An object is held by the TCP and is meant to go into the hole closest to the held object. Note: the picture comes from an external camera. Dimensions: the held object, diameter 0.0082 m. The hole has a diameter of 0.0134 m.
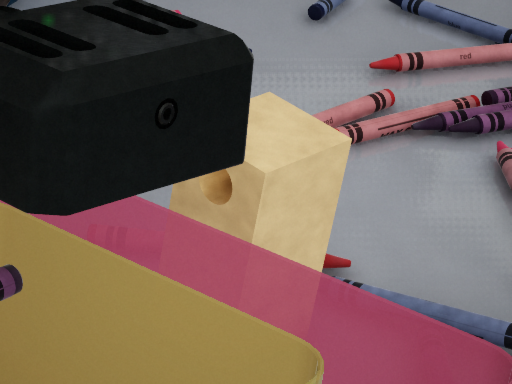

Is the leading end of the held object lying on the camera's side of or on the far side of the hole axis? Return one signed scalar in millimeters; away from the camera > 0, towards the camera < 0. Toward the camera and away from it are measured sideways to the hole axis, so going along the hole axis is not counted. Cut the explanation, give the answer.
2.1

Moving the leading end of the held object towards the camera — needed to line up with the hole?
Yes
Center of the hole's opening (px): [215, 182]
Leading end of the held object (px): [14, 277]
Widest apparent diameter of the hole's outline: 45 px
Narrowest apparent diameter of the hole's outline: 31 px
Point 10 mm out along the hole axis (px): [192, 192]
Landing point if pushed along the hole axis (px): [215, 196]
